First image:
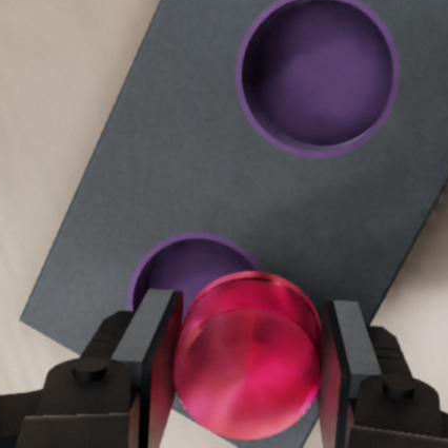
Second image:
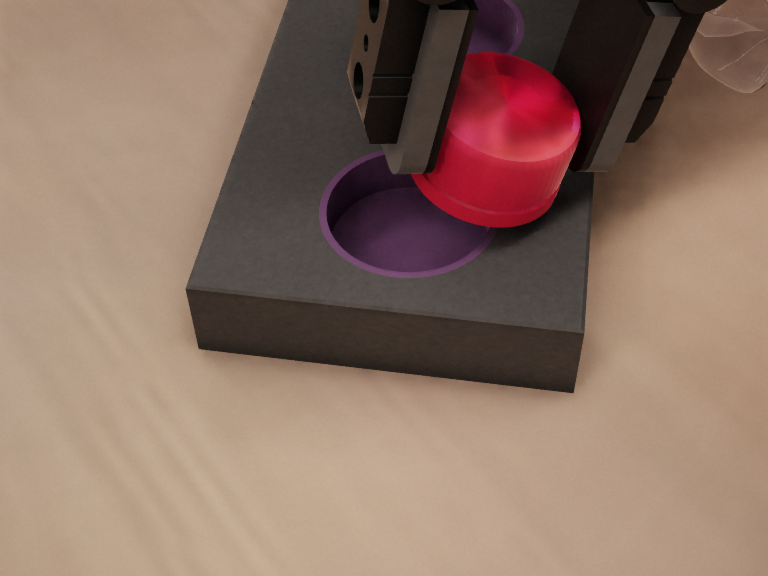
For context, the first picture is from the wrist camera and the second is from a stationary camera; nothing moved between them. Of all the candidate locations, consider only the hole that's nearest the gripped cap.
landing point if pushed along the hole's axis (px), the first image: (261, 321)
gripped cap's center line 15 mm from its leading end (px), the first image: (247, 372)
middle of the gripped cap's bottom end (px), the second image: (483, 168)
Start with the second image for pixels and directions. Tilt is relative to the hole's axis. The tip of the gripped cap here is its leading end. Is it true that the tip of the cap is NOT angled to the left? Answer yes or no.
no
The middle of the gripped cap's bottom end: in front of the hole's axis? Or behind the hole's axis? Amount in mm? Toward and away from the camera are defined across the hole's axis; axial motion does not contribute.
behind, 3.1 mm
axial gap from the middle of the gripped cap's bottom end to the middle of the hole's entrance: 8.7 mm
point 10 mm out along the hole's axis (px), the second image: (409, 172)
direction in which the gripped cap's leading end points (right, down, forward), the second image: [-0.20, 0.61, 0.77]
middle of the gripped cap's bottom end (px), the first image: (251, 336)
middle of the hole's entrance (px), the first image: (200, 308)
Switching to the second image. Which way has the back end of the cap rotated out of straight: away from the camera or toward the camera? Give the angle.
Toward the camera, 2°
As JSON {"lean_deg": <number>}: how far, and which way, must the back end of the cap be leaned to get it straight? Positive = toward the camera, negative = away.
{"lean_deg": -2}
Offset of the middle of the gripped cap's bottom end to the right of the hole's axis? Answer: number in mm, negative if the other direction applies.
14.2
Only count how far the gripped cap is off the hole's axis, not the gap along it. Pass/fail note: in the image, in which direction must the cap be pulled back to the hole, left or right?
Left
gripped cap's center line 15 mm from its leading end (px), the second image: (505, 112)
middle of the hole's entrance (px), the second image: (409, 209)
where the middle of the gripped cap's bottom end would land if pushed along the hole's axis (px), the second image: (481, 200)
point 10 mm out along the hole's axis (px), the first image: (185, 324)
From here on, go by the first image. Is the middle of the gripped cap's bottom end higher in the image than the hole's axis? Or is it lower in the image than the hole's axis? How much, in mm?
lower, 2.2 mm
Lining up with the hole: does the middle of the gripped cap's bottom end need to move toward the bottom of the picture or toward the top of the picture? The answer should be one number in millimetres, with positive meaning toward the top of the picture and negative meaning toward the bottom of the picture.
2.2
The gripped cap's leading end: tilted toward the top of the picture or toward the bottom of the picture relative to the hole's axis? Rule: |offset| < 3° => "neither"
up
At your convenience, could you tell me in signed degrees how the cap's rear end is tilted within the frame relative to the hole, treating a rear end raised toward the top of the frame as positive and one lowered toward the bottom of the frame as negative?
-6°
